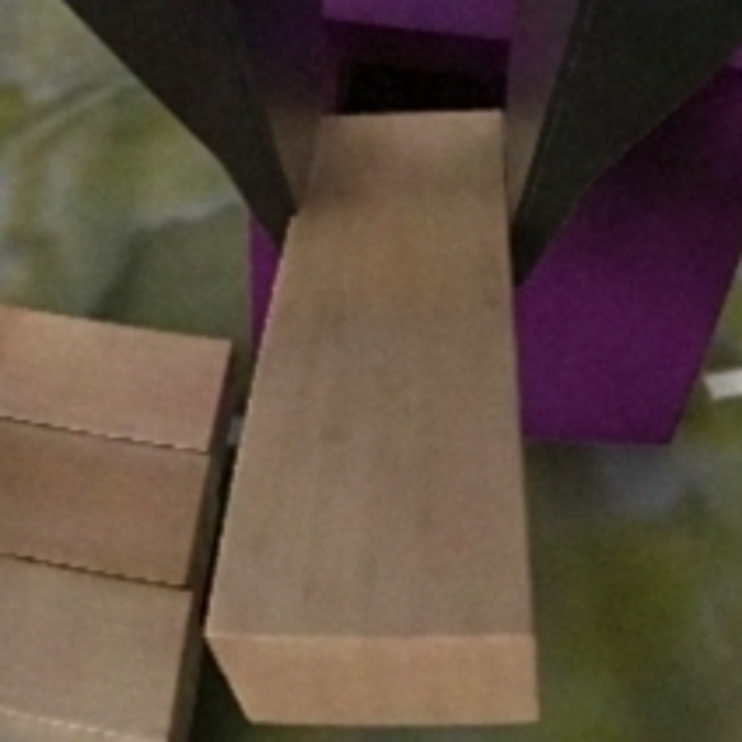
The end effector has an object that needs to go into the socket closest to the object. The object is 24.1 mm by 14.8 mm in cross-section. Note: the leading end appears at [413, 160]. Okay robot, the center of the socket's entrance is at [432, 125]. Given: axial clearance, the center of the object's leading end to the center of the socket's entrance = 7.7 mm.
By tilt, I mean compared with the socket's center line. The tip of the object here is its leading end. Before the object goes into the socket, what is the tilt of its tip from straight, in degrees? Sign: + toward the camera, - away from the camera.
-4°
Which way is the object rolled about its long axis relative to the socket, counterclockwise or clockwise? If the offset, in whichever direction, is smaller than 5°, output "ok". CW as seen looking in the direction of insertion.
counterclockwise
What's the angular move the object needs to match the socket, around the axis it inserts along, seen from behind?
10 degrees clockwise
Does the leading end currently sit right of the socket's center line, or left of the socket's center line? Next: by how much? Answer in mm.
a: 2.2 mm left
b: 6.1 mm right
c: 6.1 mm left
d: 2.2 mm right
a
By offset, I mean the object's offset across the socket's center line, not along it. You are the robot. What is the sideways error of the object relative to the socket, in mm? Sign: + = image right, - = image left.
-2.2 mm
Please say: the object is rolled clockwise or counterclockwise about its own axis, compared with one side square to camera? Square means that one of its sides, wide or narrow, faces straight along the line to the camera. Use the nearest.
counterclockwise
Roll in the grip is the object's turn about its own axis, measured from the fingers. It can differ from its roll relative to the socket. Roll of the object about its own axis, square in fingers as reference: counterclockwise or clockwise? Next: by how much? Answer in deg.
counterclockwise, 6°
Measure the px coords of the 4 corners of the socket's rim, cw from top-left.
[338, 58], [540, 82], [521, 186], [331, 165]
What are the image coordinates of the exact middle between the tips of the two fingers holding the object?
[404, 239]
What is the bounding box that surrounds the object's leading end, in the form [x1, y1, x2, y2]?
[316, 109, 507, 209]
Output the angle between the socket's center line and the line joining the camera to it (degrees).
35°
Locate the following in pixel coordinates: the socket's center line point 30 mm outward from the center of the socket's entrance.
[422, 276]
